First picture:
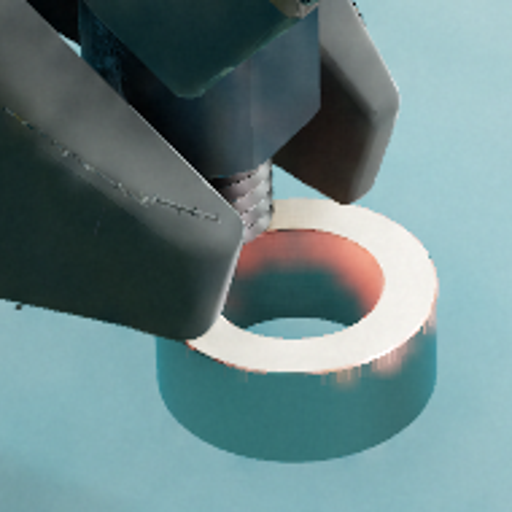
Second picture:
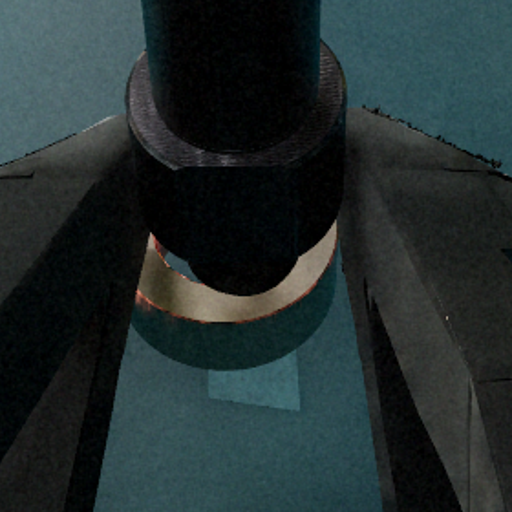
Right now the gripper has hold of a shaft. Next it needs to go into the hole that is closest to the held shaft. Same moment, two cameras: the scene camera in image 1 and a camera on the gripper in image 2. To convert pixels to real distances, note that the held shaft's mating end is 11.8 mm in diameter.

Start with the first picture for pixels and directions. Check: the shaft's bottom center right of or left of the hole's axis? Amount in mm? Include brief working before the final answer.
Bottom at (210, 221), hole at (294, 283)
Gap along the axis ≈ 5.3 mm
Pushed straight in, it lands at (212, 269)
Its miss has a component of 81.9 px left
Scale that way ≈ 11.41 px/mm
Offset = 81.9 / 11.41 = 7.2 mm
Final answer: Left, 7.2 mm
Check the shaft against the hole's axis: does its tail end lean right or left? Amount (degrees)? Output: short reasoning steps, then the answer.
Bottom at (210, 221)
10 mm back along its center line: (206, 127)
If it were straight, that would be at (206, 127)
The difference has a component of 0.9 px right
At about 11.73 px/mm, that's 0.9 / 11.73 = 0.1 mm
Its tail end leans asin(0.1 / 10) = 1° that way, so its bottom points left
Final answer: Right, 1°
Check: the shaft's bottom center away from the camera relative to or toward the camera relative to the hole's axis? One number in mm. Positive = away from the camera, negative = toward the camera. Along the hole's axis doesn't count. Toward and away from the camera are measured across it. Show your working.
The first picture: bottom at (210, 221), hole at (294, 283)
The second picture: bottom at (241, 255), hole at (224, 226)
Let g be the gap along the axis, d the offset away from the first picture's camera, and s the offset to the right in the first picture
s ≈ -7.2 mm
In the first picture it looks 5.5 mm out along the axis: 0.79 g + 0.62 d + 0.01 s = 5.5
In the second picture it looks -3.1 mm out along the axis: 0.57 g - 0.42 d + 0.71 s = -3.1
Solving: g = 5.2 mm, d = 2.3 mm
Final answer: 2.3
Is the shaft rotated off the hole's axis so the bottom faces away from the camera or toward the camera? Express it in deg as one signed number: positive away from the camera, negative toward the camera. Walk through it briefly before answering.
If it were straight, the shaft would be seen about 53° from end-on
It's seen about 53° from end-on
Its tail end leans 53 - 53 = 0°
Final answer: 0
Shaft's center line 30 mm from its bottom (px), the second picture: (232, 64)
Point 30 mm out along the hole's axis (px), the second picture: (213, 43)
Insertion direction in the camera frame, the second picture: [0.05, 0.51, 0.86]
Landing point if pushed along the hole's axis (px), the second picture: (242, 282)
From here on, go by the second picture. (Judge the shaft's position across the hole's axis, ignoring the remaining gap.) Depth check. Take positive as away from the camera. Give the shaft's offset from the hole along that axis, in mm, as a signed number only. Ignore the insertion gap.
-7.4
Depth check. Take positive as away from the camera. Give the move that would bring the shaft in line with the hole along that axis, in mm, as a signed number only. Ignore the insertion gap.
+7.4
